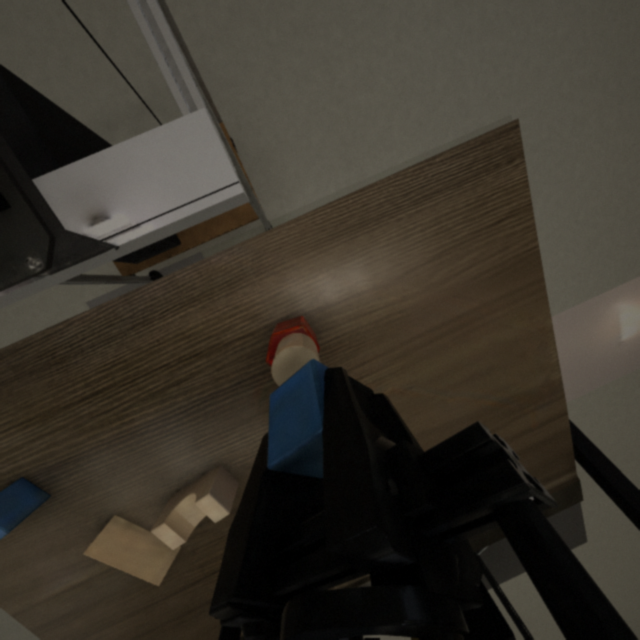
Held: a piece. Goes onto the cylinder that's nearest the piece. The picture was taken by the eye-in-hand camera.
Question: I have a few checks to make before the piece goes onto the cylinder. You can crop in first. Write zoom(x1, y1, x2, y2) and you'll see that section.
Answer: zoom(240, 300, 430, 490)
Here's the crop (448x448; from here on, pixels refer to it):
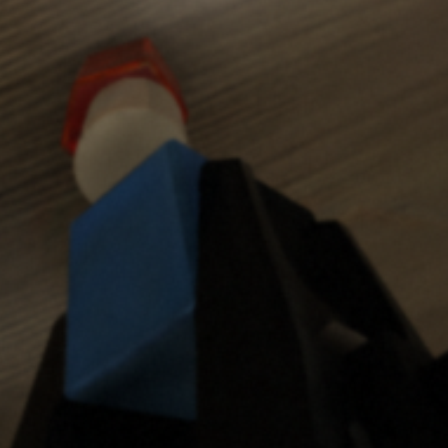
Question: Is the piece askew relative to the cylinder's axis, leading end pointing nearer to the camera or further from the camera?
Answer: nearer
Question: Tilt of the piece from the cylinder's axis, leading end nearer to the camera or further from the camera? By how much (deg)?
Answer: 24° nearer
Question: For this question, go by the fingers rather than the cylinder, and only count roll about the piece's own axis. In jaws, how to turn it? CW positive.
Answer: -6°
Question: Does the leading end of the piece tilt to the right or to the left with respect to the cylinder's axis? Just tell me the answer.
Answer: left
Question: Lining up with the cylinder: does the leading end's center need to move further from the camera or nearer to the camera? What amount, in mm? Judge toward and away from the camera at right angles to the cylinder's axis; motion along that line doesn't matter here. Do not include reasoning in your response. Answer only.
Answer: 1 mm further
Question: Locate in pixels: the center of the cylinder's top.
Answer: (133, 165)
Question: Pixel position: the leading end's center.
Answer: (171, 206)
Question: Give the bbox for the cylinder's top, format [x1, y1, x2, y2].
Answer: [72, 108, 192, 219]
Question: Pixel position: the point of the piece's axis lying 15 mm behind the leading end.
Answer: (183, 278)
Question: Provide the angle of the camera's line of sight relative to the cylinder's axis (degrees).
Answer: 25
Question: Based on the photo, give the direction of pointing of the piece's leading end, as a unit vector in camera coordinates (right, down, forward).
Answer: [-0.17, -0.57, 0.81]
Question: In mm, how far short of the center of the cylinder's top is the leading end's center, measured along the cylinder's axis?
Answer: 22 mm
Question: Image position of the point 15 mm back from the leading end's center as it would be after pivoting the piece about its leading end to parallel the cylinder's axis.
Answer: (177, 252)
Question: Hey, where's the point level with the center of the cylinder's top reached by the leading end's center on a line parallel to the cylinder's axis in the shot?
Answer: (165, 160)
